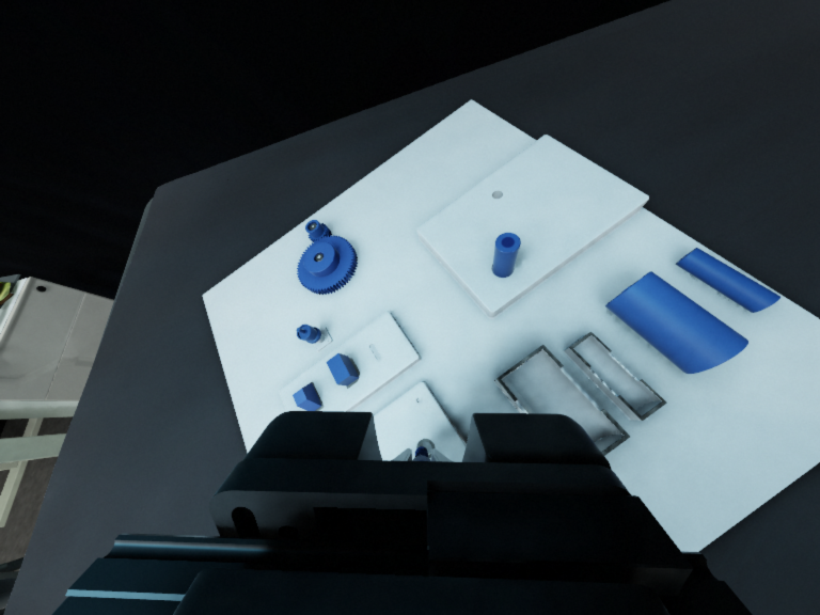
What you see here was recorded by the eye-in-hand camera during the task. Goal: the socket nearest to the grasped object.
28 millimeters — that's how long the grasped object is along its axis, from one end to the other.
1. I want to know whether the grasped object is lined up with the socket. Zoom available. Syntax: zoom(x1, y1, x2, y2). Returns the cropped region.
zoom(350, 410, 460, 520)
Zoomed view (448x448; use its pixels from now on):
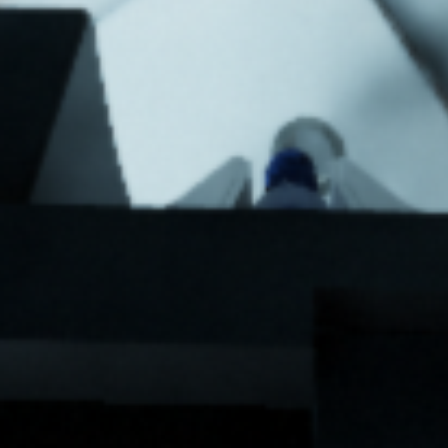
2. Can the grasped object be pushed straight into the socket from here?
No. Swing the grasped object's rear end 11 degrees left and 10 degrees up in the image, pivoting on its leading end. Then guide it straight in.
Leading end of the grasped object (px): (290, 175)
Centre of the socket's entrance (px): (308, 157)
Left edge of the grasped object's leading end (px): (264, 176)
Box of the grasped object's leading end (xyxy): [264, 147, 317, 204]
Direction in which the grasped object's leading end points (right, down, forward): [0.05, 0.17, 0.98]
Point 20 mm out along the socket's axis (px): (284, 179)
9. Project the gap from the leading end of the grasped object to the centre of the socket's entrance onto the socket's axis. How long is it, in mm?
Can't tell exactly from nearly end-on: roughly 6 to 27 mm. A side view would help.
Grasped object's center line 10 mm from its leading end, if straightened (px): (277, 188)
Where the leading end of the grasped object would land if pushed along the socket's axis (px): (308, 159)
